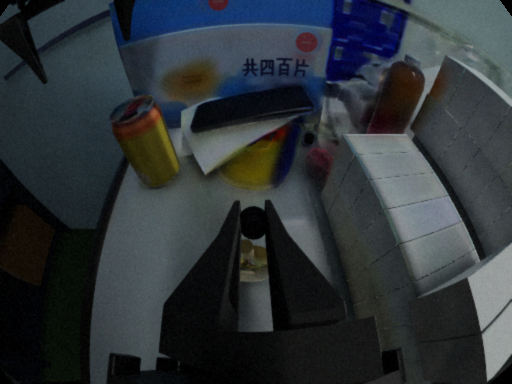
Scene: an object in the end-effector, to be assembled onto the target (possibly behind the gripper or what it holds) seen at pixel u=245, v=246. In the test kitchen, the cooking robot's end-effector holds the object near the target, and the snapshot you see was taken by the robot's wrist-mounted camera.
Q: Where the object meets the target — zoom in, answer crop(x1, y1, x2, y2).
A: crop(210, 170, 310, 270)
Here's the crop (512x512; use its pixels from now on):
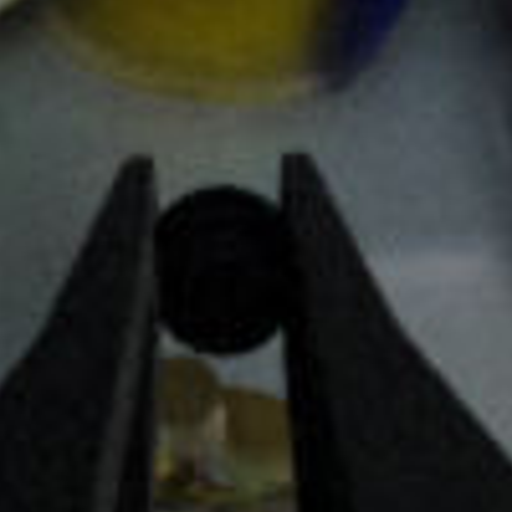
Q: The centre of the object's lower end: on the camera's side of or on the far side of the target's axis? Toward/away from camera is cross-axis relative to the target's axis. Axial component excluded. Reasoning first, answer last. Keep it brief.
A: Lower end at [223, 308], target at [180, 390]
Gap along the axis ≈ 30.3 mm
Pushed straight on, it lands at [229, 401]
Its miss has a component of 16.2 px towards the camera
Scale that way ≈ 6.44 px/mm
Offset = 16.2 / 6.44 = 2.5 mm
Answer: camera's side
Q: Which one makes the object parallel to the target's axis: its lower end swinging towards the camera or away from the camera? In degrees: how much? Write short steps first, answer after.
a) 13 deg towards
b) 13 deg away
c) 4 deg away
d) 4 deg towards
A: If it were straight, the object would be seen about 26° from end-on
It's seen about 39° from end-on
Its top leans 39 - 26 = 13° away from the camera, so its lower end points towards the camera
Answer: b
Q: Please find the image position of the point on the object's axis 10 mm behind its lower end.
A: [222, 252]
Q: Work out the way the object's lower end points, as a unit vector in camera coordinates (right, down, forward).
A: [0.01, 0.75, 0.66]
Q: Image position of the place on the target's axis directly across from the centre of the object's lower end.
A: [164, 295]
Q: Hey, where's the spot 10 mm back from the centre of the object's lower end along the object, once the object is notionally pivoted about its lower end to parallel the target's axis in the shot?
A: [221, 268]
